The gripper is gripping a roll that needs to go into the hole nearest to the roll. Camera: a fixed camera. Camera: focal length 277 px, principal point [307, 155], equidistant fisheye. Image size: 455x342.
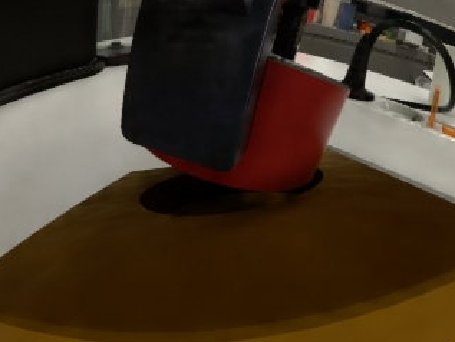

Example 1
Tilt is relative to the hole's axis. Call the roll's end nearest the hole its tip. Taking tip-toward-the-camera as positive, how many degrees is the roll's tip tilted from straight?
-17.6 degrees
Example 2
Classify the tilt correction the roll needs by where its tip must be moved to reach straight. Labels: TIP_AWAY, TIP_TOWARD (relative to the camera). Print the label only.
TIP_TOWARD
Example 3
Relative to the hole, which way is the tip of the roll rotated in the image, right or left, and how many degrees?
Left, 23.2 degrees
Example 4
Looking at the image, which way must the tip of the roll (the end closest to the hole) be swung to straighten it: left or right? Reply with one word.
right
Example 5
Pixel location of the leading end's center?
[223, 138]
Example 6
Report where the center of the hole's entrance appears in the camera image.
[230, 181]
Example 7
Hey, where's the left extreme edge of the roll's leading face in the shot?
[131, 113]
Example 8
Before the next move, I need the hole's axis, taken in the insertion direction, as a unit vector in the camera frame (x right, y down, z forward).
[0.08, 0.98, 0.17]
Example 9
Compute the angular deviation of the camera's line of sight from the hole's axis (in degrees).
76.4°
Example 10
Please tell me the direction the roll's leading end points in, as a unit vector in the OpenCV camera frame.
[-0.39, 0.87, 0.30]
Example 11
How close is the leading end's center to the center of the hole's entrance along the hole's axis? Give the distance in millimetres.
13 mm
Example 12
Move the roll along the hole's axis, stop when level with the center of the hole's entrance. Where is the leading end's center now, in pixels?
[229, 184]
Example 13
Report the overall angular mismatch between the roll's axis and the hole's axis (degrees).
28.8°
